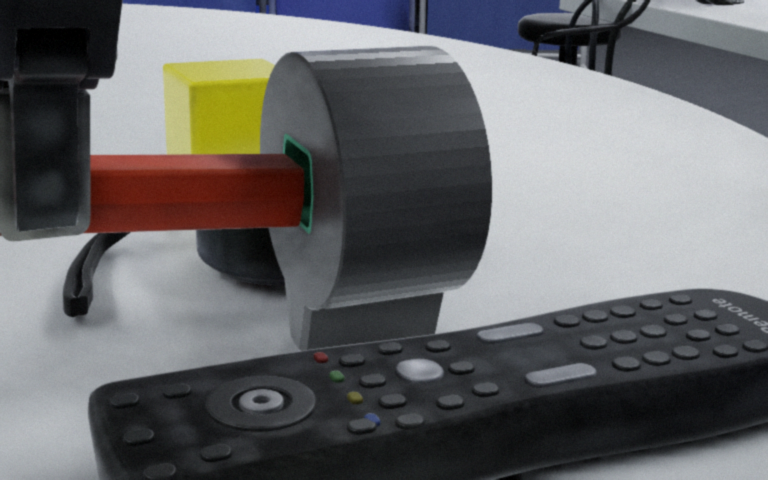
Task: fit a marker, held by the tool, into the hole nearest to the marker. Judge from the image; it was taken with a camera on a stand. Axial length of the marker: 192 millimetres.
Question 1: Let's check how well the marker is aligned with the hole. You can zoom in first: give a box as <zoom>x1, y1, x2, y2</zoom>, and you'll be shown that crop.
<zoom>100, 30, 370, 300</zoom>
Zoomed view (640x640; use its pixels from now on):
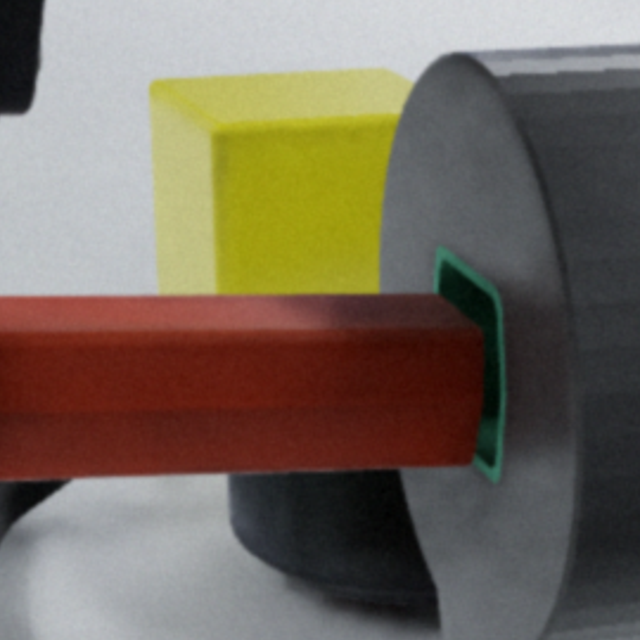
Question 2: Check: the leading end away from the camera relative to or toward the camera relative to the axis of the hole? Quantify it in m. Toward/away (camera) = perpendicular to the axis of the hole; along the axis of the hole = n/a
Toward, 0.0024 m
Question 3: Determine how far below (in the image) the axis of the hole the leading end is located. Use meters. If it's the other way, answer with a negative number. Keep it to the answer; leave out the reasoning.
0.0018
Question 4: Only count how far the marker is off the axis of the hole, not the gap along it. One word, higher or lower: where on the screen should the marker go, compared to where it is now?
higher
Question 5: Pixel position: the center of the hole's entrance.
(467, 362)
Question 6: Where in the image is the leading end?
(455, 378)
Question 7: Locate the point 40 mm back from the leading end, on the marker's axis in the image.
(120, 385)
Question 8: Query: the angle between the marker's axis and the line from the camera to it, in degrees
70°
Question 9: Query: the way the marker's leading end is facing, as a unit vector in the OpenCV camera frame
[0.91, -0.04, 0.42]
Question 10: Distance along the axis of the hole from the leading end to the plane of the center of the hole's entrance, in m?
0.0025 m
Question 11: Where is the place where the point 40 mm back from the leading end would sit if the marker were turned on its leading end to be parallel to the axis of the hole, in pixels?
(119, 411)
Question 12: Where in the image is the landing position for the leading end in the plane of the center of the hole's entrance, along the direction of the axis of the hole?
(475, 376)
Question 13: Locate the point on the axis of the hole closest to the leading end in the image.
(447, 364)
